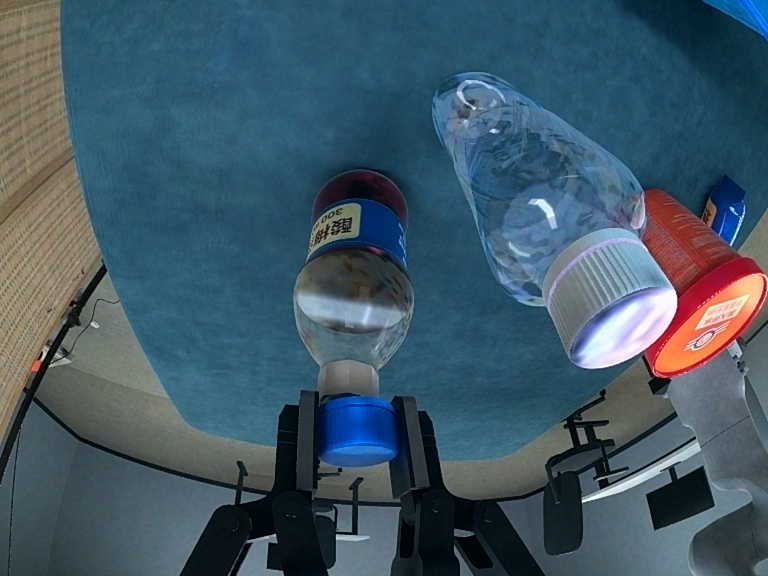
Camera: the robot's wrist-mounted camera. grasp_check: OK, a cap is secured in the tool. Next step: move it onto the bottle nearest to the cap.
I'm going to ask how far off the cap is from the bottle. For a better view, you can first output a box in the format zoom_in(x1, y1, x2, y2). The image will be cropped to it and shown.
zoom_in(280, 350, 440, 510)
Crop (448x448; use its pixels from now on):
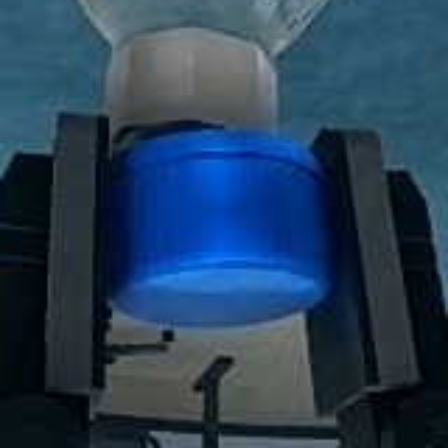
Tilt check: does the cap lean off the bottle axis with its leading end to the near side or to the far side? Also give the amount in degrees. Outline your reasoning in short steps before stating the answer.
If it were straight, the cap would be seen about 66° from end-on
It's seen about 65° from end-on
Its back end leans 66 - 65 = 1° to the near side, so its leading end points to the far side
=> 1 degree to the far side
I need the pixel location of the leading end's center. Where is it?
(209, 179)
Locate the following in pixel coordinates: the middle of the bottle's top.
(187, 159)
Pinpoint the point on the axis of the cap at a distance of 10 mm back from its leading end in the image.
(214, 246)
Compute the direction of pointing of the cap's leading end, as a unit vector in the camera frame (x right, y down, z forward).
[-0.10, -0.70, 0.71]
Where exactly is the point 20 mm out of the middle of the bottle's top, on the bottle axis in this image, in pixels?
(181, 292)
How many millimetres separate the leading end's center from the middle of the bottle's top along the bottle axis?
4.1 mm
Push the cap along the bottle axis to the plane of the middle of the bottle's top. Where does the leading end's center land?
(210, 153)
